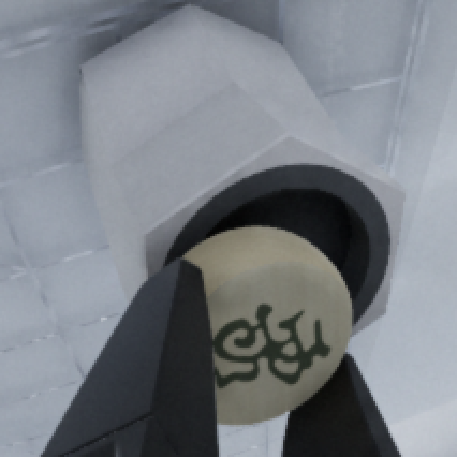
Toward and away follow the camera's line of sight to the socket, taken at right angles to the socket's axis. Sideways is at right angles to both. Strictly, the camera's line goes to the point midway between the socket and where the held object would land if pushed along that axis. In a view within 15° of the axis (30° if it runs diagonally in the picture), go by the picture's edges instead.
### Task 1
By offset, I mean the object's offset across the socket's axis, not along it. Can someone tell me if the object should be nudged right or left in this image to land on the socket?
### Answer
It should be nudged right.
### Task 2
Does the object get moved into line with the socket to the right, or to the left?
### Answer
right
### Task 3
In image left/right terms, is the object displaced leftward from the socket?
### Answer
Yes
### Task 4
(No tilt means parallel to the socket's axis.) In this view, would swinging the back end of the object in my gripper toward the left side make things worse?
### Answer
No
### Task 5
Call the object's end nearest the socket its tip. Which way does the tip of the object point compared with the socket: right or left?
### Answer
Left
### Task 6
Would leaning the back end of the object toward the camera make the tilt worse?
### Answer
Yes
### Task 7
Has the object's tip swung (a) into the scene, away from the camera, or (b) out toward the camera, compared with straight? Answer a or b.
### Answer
a
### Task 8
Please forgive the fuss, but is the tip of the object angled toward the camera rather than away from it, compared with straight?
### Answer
No
